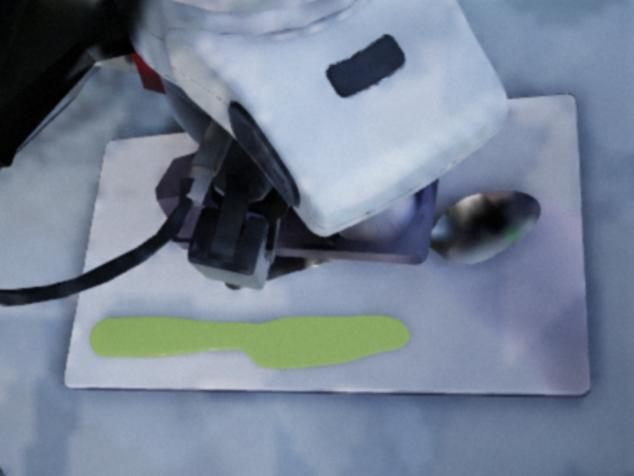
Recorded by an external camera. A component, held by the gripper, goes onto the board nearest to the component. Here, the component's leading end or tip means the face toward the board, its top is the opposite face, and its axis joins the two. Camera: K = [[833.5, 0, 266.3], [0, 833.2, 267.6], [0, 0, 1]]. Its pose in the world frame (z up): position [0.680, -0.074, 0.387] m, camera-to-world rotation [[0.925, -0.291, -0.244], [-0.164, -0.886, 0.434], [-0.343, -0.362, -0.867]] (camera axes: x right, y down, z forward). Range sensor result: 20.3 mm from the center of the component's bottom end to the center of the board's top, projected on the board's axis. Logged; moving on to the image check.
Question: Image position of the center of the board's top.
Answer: x=306, y=243
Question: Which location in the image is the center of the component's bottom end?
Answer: x=303, y=205
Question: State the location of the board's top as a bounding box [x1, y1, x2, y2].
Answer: [60, 86, 590, 394]
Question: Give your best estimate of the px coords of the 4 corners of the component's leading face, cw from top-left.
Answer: x=204, y=156, x=447, y=151, x=424, y=265, x=175, y=251
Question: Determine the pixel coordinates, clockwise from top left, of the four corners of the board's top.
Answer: x=105, y=137, x=577, y=86, x=590, y=394, x=60, y=387
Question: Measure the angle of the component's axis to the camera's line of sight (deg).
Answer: 38°
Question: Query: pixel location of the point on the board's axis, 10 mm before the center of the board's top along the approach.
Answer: x=300, y=236
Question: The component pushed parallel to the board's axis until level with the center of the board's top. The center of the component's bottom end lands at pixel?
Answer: x=314, y=221
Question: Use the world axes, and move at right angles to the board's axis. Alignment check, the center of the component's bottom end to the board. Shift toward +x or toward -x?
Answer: -x
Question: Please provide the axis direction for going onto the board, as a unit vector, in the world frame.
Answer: [0.00, 0.00, -1.00]
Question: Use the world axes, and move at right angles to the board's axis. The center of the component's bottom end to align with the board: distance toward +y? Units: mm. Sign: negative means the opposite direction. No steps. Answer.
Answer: -11.2
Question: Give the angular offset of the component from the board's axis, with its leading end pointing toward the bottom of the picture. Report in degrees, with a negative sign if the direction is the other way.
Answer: 3
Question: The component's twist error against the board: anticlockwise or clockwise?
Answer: The twist error is clockwise.
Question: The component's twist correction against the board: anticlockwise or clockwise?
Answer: The twist correction is anticlockwise.
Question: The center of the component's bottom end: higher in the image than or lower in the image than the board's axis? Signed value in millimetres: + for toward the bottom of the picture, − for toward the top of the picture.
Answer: -12.3
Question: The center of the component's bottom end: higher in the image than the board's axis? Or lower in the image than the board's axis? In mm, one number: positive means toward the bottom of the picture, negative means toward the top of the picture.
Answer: -12.3
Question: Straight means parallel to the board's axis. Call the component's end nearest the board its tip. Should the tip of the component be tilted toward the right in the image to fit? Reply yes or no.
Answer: no
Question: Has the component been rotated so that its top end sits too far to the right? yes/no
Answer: no
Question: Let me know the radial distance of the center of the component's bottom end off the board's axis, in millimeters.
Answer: 13.2 mm
